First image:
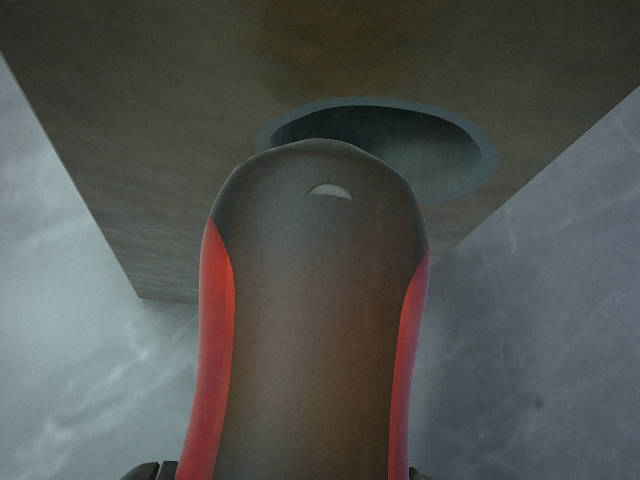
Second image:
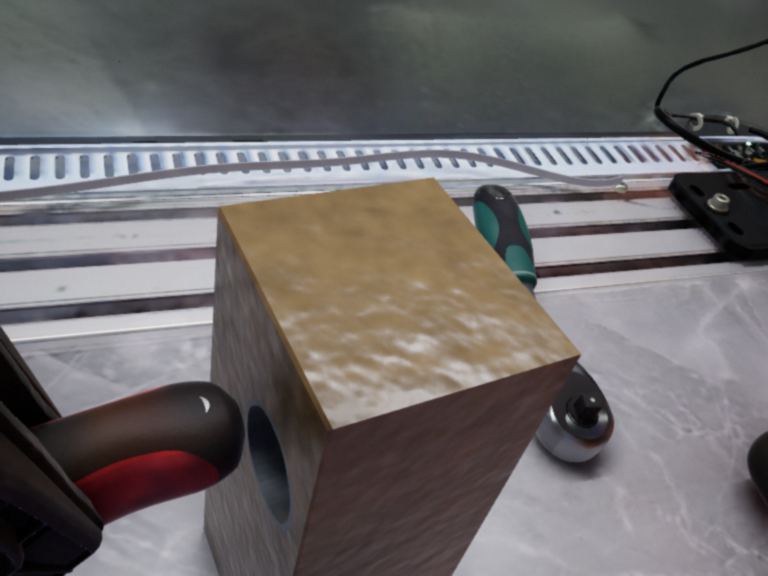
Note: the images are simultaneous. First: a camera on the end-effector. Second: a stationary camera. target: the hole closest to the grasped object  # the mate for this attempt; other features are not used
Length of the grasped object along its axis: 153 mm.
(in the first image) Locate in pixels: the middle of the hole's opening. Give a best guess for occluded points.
(374, 161)
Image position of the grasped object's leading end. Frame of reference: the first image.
(326, 154)
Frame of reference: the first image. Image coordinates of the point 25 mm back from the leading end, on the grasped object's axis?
(296, 436)
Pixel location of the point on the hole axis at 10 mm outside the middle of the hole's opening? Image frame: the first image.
(367, 250)
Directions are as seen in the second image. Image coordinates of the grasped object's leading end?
(239, 418)
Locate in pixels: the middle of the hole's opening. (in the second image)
(267, 463)
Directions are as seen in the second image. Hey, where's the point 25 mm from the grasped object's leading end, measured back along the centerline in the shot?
(99, 466)
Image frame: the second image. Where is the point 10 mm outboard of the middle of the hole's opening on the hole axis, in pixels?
(216, 479)
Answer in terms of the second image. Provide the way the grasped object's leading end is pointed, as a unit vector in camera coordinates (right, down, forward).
[0.89, -0.26, 0.38]
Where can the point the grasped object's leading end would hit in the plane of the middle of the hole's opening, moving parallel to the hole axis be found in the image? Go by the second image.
(260, 412)
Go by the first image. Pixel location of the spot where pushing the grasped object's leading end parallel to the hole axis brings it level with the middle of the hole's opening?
(330, 115)
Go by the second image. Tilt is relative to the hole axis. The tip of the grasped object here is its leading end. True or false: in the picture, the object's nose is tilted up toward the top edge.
True
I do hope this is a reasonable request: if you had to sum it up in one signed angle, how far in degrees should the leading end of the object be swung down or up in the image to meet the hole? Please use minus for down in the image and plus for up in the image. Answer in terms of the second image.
-3°
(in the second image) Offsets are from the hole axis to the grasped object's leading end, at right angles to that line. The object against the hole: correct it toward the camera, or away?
away
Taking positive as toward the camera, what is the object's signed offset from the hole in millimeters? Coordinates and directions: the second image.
+4 mm
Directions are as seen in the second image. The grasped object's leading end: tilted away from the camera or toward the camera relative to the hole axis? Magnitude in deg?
toward, 5°
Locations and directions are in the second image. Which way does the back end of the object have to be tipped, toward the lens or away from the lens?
Toward the lens
